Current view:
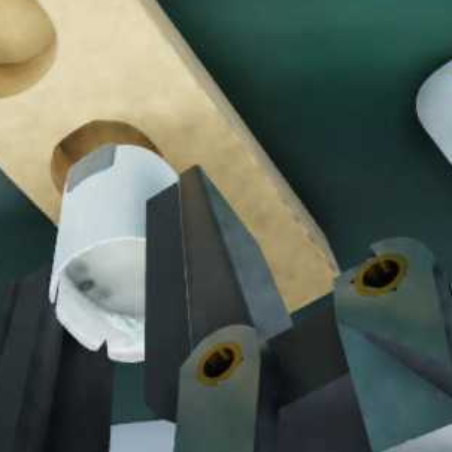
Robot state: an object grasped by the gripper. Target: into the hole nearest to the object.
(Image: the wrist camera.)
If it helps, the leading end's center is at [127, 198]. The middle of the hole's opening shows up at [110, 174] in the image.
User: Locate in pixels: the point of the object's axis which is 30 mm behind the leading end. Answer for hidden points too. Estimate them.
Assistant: [128, 283]
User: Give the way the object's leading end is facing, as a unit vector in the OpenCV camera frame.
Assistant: [-0.05, -0.52, 0.86]
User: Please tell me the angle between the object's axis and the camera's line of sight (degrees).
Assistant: 32.8 deg
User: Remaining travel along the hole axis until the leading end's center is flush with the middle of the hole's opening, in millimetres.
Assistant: 22.0 mm
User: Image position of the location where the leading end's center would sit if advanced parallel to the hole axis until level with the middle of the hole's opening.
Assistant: [124, 150]
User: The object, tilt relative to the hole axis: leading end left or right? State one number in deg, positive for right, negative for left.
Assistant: 1.1
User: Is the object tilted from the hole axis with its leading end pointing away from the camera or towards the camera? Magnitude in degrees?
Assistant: away, 0.6 deg
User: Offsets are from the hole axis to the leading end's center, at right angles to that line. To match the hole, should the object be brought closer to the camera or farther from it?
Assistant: Farther
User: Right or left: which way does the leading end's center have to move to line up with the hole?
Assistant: left
